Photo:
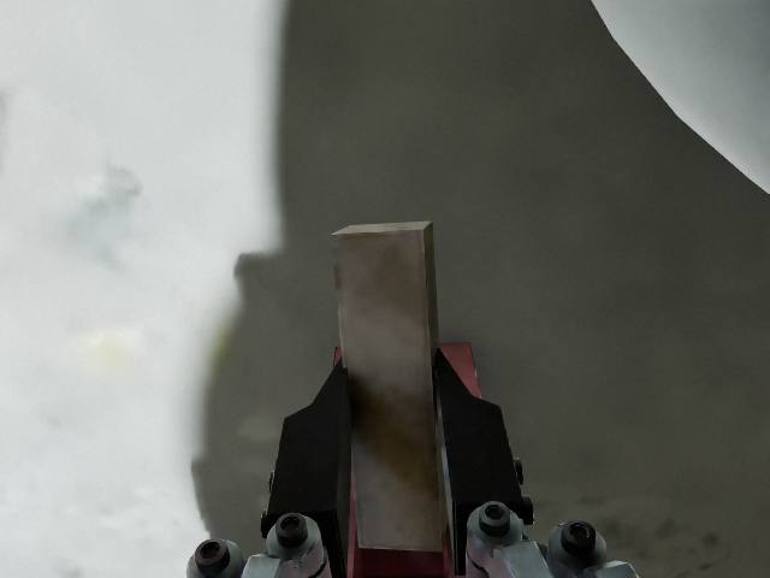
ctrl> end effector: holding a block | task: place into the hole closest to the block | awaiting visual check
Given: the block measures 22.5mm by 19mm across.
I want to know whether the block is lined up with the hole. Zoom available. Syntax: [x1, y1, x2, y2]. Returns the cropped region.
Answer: [210, 138, 650, 578]
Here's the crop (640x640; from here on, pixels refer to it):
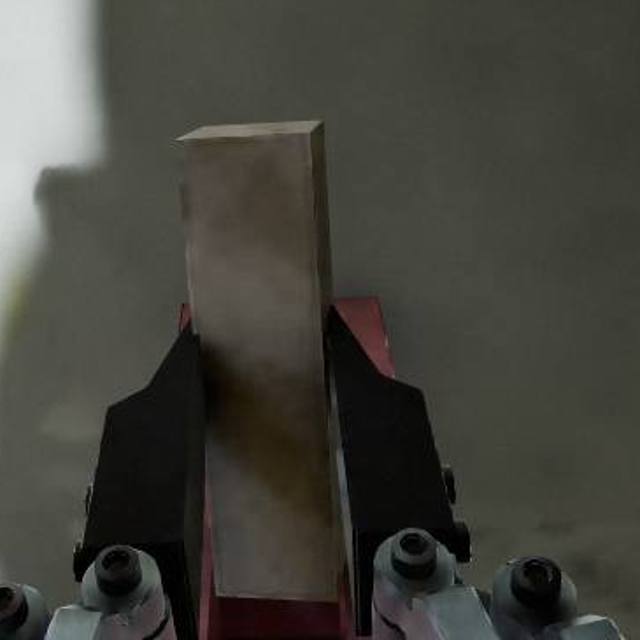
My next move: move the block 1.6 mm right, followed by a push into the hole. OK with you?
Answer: Not yet. That move goes the wrong way. Tilt the block's back end 17 degrees closer to the camera, pivoting on its leading end. Turn it 9 degrees counterclockwise, as seen from its back end. Shift the block 1.6 mm left. Then guide it straight in.
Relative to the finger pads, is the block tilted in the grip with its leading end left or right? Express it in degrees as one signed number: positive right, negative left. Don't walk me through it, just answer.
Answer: 0
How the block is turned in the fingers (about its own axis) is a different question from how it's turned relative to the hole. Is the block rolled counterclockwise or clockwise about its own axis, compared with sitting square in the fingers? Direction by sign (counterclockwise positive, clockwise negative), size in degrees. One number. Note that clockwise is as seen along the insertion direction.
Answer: -10
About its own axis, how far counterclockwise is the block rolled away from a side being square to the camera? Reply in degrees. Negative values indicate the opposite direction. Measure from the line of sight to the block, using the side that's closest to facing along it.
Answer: -11
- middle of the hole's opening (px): (276, 588)
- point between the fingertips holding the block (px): (263, 313)
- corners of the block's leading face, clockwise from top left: (236, 539), (347, 544), (338, 603), (215, 597)
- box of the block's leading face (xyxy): [215, 539, 347, 603]
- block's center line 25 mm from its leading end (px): (275, 447)
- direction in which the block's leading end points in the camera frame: [0.07, 0.98, 0.20]
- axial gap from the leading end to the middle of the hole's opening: 4.4 mm
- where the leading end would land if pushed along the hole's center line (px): (284, 585)
